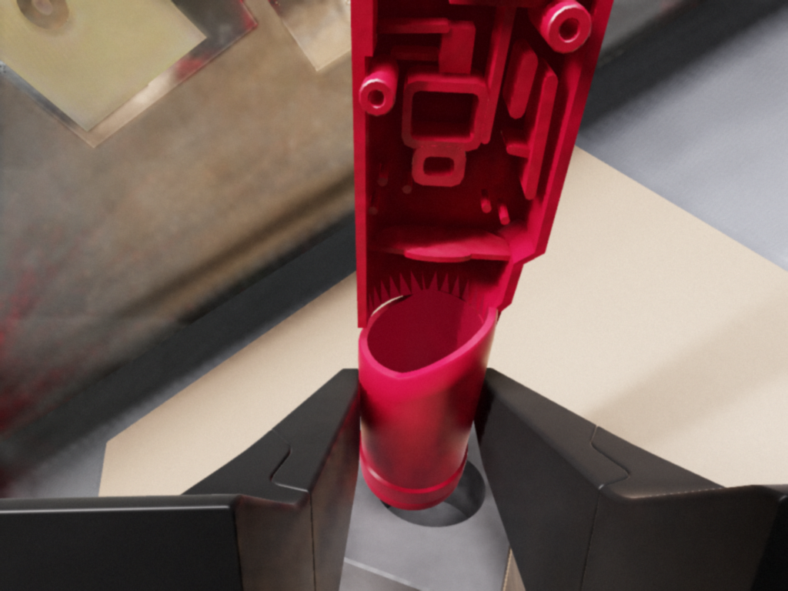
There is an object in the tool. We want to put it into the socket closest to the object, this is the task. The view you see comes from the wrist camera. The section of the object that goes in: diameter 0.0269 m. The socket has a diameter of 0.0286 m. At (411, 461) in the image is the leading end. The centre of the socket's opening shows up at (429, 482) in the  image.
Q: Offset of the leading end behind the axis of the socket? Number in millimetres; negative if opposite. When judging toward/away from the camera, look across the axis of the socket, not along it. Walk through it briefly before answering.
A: Leading end at (411, 461), socket at (429, 482)
Gap along the axis ≈ 5.1 mm
Pushed straight in, it lands at (410, 477)
Its miss has a component of 3.0 px away from the viewer
Scale that way ≈ 2.73 px/mm
Offset = 3.0 / 2.73 = 1.1 mm
Answer: 1.1

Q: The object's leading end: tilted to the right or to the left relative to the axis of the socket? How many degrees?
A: Left, 2°

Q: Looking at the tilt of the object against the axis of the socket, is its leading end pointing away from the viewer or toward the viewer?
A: Away
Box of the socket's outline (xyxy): [374, 446, 485, 527]
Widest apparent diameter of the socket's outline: 111 px
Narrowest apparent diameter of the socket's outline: 79 px
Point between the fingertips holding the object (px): (409, 390)
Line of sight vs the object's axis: 31°
